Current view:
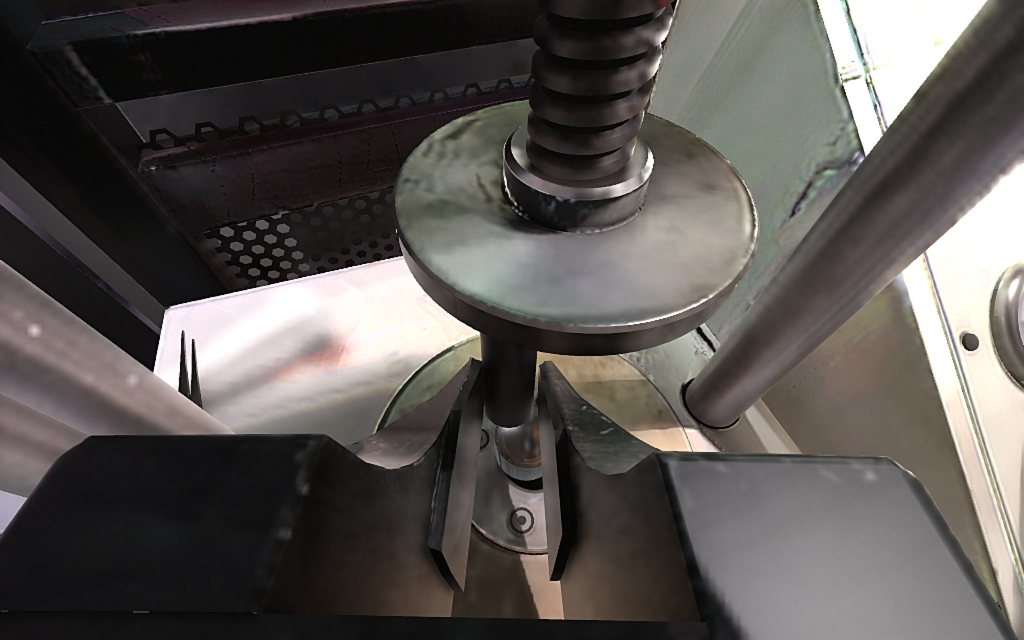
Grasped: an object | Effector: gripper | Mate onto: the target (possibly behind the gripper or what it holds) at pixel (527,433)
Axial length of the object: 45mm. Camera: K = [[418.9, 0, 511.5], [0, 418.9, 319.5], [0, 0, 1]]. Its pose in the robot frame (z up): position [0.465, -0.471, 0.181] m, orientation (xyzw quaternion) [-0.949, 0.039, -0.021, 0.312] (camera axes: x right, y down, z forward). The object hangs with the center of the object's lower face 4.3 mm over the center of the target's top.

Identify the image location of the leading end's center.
(508,407)
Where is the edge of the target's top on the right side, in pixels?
(560,435)
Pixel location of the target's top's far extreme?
(529,402)
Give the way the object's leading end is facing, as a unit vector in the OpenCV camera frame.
[-0.01, 0.73, 0.68]
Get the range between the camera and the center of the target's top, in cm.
15.9 cm
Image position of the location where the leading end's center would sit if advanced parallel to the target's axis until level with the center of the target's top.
(508,412)
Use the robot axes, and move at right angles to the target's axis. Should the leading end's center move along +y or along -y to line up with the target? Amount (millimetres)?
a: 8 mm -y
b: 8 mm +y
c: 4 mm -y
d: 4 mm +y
a
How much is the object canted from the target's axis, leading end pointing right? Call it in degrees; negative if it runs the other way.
1
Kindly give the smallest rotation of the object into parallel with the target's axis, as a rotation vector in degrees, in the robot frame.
[10, -1, 0]
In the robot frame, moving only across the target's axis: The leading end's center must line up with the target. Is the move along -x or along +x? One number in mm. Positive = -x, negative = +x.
-6
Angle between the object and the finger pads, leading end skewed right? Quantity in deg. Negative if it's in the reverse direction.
0
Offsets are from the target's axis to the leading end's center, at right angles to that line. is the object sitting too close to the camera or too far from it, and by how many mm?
too far from the camera, 7 mm
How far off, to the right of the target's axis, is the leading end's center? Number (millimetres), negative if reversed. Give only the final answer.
-8
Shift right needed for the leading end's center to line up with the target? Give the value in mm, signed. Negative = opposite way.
8
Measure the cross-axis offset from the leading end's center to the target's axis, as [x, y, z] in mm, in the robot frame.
[6.2, -8.5, 0.0]
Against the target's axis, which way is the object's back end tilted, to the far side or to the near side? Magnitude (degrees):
far side, 10°
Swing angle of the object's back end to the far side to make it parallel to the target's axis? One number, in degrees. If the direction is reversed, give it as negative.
-10
